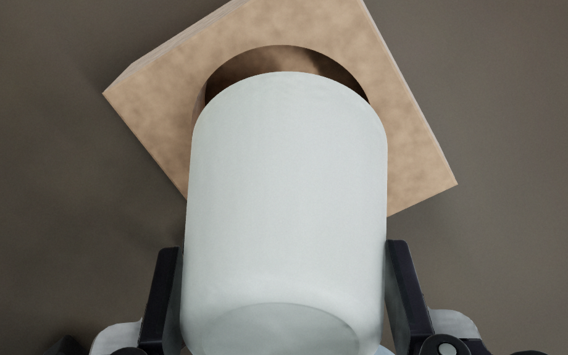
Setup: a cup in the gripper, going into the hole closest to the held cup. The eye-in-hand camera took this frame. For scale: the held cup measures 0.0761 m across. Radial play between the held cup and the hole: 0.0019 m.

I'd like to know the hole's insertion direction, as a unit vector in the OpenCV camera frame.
[0.04, -0.46, 0.89]

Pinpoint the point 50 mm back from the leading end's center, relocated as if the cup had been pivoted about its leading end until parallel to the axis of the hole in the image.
(282, 225)

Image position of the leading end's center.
(289, 154)

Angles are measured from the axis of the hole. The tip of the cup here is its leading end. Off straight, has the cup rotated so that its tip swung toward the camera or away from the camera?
Toward the camera

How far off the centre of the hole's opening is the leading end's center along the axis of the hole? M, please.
0.025 m

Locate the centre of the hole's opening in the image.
(282, 135)

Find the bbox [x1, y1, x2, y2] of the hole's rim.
[191, 44, 374, 212]

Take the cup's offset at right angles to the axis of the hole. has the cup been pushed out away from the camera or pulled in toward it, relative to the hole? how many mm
pulled in toward the camera, 4 mm

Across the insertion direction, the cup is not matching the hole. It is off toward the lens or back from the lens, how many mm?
Toward the lens, 4 mm.

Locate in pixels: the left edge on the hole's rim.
(191, 125)

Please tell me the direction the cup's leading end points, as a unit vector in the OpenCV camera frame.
[0.03, -0.66, 0.75]

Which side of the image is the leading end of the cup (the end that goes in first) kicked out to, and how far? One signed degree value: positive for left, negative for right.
2°

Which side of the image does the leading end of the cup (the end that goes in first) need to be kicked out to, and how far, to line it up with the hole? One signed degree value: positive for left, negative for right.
-2°

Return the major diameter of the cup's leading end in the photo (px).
195 px

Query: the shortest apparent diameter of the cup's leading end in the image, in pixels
148 px

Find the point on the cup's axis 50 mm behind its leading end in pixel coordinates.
(284, 254)

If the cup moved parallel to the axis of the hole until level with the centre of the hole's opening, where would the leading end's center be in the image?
(291, 128)
